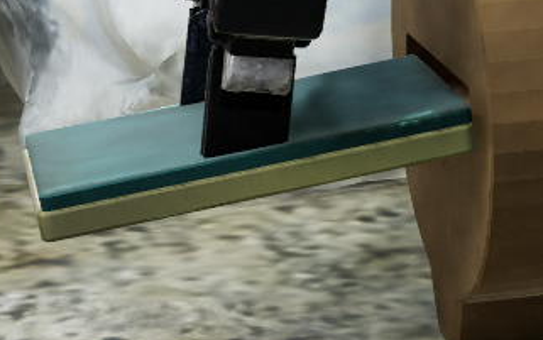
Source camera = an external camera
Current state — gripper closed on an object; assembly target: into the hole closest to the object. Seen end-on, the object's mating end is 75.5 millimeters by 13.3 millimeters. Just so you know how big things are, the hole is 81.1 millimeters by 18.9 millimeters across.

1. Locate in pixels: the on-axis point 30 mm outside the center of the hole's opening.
[336, 98]
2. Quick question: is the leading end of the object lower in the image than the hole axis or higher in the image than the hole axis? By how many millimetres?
3.5 mm lower
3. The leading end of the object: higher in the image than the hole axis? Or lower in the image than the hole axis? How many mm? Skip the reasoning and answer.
3.5 mm lower
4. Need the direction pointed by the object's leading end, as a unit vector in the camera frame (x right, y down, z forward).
[0.96, -0.20, 0.18]
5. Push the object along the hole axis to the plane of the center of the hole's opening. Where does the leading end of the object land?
[456, 99]
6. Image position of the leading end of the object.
[445, 100]
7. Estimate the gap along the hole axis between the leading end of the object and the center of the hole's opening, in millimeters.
3.0
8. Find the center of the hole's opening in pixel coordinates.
[436, 88]
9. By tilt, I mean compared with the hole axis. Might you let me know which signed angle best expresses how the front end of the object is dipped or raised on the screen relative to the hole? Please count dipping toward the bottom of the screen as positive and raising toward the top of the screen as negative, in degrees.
-7°
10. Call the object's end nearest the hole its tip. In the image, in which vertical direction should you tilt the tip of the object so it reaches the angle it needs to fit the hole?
Down
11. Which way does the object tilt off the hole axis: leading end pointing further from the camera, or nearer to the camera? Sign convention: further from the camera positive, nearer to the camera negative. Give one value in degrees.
-2
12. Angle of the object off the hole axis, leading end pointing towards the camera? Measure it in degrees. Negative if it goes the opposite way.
2
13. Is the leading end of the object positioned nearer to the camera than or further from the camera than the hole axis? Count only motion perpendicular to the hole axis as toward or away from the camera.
Nearer
